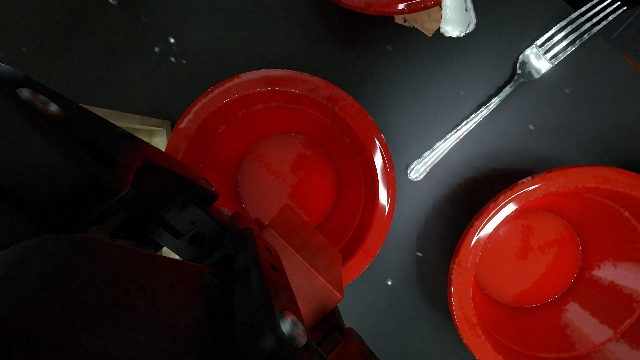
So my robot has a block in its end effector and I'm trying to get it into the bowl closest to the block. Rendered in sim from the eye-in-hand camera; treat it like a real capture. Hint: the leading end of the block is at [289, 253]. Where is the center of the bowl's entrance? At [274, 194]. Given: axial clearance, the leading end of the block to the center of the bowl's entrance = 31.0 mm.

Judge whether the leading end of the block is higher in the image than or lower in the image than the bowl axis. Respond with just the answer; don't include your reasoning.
lower

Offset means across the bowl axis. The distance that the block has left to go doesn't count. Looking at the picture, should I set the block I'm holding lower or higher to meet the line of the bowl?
higher

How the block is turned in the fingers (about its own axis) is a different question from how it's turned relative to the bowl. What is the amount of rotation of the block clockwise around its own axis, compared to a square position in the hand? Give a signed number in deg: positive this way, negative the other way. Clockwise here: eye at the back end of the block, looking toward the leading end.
-3

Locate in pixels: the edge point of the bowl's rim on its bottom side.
[276, 289]

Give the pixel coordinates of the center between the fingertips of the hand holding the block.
[282, 268]

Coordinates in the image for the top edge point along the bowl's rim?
[271, 89]

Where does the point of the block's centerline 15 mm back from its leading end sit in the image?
[284, 264]

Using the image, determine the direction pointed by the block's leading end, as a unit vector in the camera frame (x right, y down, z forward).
[0.06, -0.12, 0.99]

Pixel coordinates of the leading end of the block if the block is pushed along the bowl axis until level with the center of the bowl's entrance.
[297, 235]

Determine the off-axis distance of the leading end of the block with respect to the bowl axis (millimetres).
35 mm
